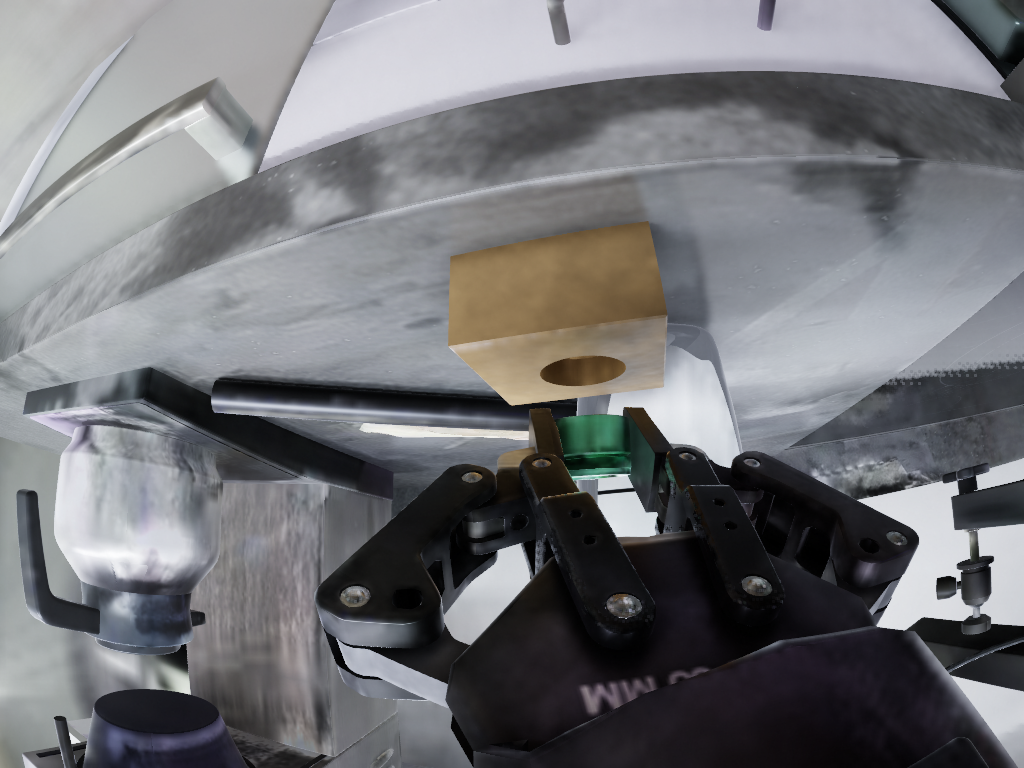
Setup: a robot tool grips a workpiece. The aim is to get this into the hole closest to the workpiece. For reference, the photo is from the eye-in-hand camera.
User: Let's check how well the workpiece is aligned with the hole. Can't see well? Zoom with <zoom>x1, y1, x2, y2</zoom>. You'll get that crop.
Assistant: <zoom>470, 290, 670, 490</zoom>
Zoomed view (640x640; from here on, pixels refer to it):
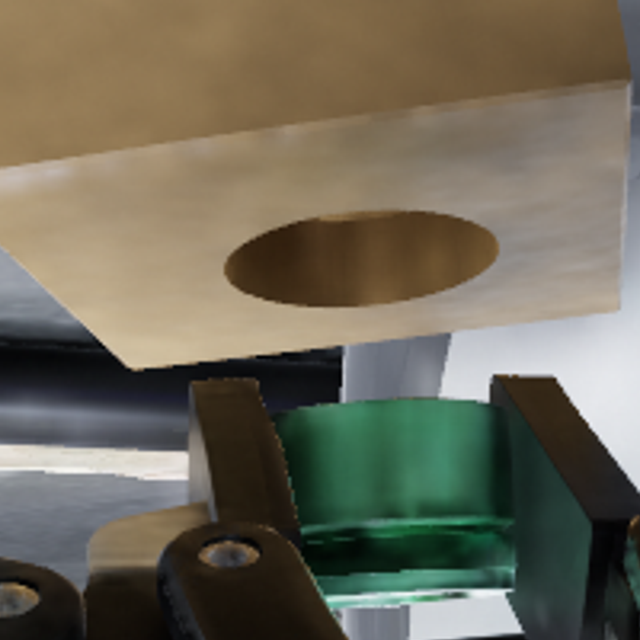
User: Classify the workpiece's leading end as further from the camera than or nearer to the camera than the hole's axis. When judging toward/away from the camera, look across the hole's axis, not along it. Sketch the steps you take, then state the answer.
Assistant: Leading end at x=374, y=422, hole at x=362, y=262
Gap along the axis ≈ 20.8 mm
Pushed straight in, it lands at x=359, y=248
Its miss has a component of 14.9 px nearer to the camera
Scale that way ≈ 2.94 px/mm
Offset = 14.9 / 2.94 = 5.1 mm
Final answer: Nearer
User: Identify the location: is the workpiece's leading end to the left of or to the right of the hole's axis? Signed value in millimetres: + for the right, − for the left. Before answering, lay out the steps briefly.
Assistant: Leading end at x=374, y=422, hole at x=362, y=262
Gap along the axis ≈ 20.8 mm
Pushed straight in, it lands at x=359, y=248
Its miss has a component of 1.1 px to the left
Scale that way ≈ 8.51 px/mm
Offset = 1.1 / 8.51 = 0.1 mm
Final answer: -0.1
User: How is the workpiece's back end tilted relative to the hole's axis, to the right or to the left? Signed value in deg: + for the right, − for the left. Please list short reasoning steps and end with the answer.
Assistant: Leading end at x=374, y=422
10 mm back along its center line: x=379, y=511
If it were straight, that would be at x=381, y=510
The difference has a component of 1.2 px to the left
At about 9.05 px/mm, that's 1.2 / 9.05 = 0.1 mm
Its back end leans asin(0.1 / 10) = 1° that way, so its leading end points to the right
Final answer: -1
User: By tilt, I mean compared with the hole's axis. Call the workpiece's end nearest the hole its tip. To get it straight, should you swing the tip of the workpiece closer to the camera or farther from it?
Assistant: farther
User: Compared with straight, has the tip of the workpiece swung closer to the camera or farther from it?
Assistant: closer
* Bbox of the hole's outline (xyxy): [224, 209, 499, 307]
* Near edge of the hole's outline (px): x=357, y=211
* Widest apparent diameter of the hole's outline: 276 px
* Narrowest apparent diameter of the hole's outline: 95 px
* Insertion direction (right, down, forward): [-0.03, -0.95, 0.33]
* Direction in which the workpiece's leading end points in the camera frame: [-0.03, -0.97, 0.25]
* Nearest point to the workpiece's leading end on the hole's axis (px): x=376, y=432
